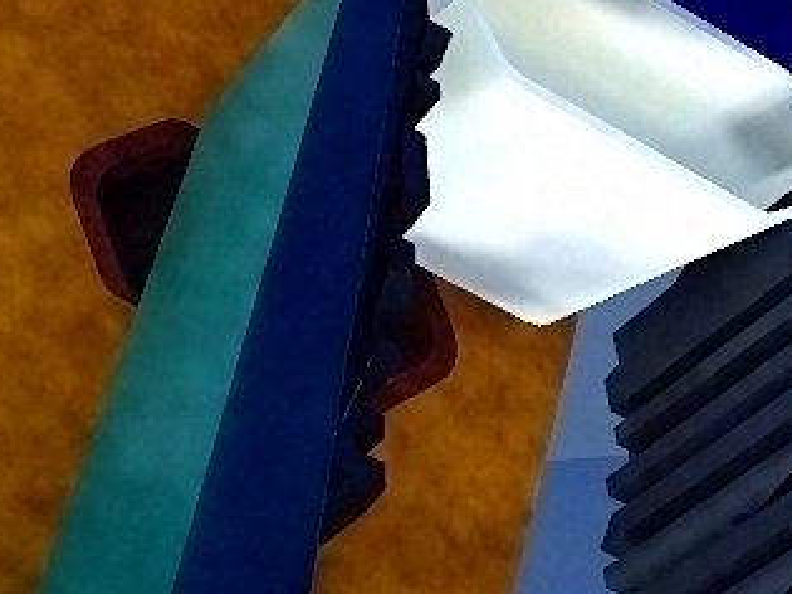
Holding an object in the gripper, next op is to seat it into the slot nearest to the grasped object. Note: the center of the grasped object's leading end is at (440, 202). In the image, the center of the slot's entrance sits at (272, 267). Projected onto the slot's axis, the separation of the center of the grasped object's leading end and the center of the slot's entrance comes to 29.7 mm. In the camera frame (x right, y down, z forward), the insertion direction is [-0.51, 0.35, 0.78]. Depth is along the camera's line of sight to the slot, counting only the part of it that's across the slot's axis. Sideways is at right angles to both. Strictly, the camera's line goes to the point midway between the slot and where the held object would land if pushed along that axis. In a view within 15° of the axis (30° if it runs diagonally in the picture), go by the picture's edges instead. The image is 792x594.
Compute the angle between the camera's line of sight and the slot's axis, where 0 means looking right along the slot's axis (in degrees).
31
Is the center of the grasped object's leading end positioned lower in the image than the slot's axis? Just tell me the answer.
yes
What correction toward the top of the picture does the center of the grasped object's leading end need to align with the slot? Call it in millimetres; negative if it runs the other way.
2.5
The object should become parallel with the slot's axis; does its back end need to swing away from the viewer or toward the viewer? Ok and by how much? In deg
0°
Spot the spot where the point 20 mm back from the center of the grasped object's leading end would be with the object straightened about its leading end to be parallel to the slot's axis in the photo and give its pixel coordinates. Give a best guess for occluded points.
(573, 129)
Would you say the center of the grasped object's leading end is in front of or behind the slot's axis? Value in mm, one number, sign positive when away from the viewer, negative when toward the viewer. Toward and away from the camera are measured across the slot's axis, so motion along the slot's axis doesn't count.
0.4
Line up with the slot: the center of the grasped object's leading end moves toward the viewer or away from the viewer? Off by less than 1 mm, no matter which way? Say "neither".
neither
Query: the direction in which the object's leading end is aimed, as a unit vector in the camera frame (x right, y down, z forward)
[-0.50, 0.36, 0.78]
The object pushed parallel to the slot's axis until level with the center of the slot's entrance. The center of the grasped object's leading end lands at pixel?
(286, 287)
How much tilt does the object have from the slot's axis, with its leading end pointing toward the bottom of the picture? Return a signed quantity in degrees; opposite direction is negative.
1
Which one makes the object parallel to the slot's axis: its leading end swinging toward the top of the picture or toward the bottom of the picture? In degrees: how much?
1° up
